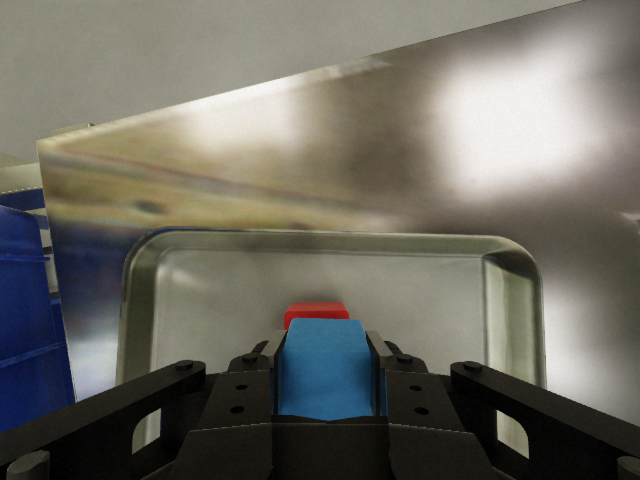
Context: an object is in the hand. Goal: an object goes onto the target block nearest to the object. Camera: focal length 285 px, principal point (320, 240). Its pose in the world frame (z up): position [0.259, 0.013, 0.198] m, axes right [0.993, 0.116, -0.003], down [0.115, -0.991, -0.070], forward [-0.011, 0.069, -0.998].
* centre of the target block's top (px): (316, 349)
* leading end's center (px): (325, 354)
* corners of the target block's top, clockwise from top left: (284, 312), (348, 312), (350, 386), (284, 387)
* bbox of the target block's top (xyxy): [284, 312, 350, 387]
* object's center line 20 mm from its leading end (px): (325, 377)
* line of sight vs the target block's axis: 17.0°
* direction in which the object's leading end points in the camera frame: [0.01, -0.10, 0.99]
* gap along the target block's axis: 13.4 mm
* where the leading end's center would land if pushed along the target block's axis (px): (325, 346)
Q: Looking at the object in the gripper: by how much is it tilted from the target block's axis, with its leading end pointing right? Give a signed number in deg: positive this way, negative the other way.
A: +0.6
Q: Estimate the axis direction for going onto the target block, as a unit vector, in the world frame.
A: [0.00, 0.00, -1.00]
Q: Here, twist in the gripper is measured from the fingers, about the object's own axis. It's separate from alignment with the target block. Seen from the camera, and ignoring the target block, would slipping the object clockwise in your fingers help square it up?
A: No
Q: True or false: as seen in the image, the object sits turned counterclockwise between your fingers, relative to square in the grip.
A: False
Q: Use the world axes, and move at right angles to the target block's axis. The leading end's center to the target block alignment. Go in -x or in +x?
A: -x
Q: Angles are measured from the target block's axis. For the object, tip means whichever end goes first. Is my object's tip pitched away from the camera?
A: No.
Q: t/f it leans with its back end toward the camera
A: false
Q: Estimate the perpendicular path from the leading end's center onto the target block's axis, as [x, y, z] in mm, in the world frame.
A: [-4.2, -2.1, 0.0]
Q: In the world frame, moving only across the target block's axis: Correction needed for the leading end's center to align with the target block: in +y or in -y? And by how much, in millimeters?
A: 2.1 mm -y
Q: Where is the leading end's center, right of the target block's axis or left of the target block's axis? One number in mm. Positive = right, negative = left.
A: +4.4
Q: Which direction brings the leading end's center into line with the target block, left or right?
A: left
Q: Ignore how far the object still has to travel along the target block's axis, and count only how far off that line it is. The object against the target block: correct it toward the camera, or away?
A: away
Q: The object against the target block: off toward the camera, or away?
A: toward the camera
